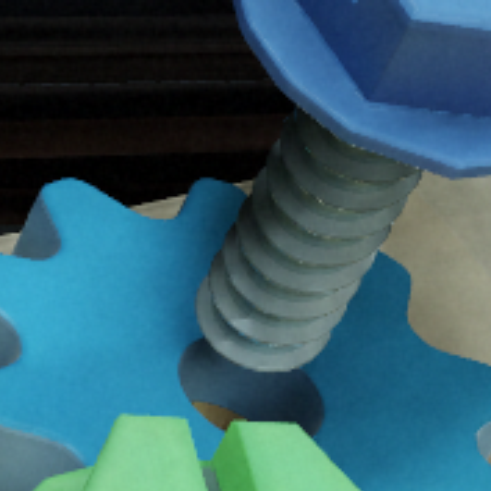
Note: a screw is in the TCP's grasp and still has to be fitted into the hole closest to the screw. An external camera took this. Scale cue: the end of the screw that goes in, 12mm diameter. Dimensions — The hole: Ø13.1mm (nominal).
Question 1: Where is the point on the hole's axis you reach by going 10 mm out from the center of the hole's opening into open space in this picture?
x=295, y=306
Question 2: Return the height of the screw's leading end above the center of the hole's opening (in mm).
3.9
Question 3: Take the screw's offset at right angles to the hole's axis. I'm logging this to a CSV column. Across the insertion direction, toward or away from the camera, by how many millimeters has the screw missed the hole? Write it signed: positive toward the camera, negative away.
-2.8
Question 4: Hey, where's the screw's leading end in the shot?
x=250, y=325
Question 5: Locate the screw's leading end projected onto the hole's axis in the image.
x=268, y=357
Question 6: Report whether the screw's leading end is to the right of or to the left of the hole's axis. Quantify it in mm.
2.6 mm left
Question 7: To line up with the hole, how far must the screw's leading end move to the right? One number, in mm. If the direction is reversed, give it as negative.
2.6
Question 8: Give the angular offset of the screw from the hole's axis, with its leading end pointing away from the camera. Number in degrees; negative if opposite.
14
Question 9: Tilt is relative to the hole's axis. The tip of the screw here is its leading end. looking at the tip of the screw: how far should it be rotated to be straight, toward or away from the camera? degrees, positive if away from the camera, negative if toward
-14°
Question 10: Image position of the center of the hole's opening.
x=251, y=389
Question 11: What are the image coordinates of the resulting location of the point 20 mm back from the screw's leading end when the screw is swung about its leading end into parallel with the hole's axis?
x=338, y=155
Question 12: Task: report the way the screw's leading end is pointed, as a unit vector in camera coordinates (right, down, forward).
[-0.29, 0.51, 0.81]
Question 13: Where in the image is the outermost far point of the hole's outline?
x=273, y=346
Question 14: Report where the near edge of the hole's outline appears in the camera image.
x=229, y=433
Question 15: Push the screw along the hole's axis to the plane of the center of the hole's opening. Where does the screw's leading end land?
x=233, y=357
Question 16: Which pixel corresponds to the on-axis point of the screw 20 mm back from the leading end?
x=322, y=192
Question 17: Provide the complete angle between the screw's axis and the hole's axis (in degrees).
14
